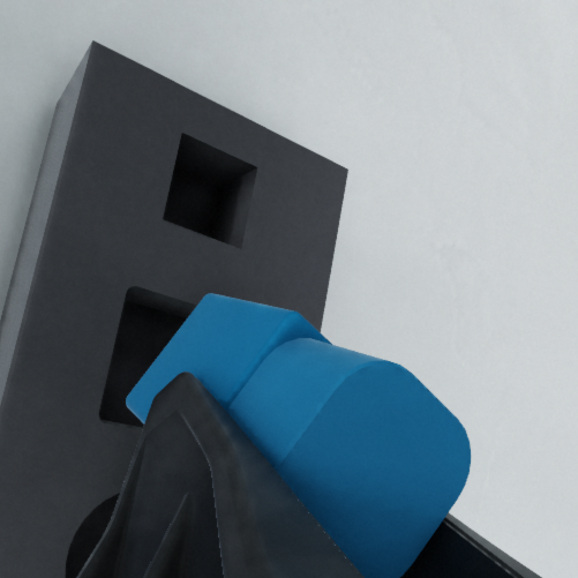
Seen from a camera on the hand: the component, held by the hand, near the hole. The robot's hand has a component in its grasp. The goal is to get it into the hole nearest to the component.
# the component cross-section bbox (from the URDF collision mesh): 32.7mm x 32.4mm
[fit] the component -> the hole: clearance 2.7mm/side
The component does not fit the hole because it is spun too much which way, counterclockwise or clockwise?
clockwise

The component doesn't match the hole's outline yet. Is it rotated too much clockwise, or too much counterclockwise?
It's rotated too much clockwise.

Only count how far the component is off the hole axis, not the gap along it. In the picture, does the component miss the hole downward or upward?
It misses downward in the picture.

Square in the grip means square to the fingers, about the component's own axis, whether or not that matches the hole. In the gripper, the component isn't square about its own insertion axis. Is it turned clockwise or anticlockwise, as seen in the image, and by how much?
clockwise, 15°

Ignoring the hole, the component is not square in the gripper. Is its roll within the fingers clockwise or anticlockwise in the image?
Clockwise

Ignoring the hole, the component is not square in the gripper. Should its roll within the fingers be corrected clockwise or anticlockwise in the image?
Anticlockwise

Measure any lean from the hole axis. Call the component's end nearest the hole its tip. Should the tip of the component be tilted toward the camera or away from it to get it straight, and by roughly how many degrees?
Toward the camera, 6°

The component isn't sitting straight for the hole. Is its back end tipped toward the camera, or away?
Toward

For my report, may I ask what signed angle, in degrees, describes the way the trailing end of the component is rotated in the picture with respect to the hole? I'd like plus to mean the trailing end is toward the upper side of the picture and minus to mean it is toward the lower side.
-11°

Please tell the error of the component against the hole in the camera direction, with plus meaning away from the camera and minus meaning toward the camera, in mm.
-2.1 mm
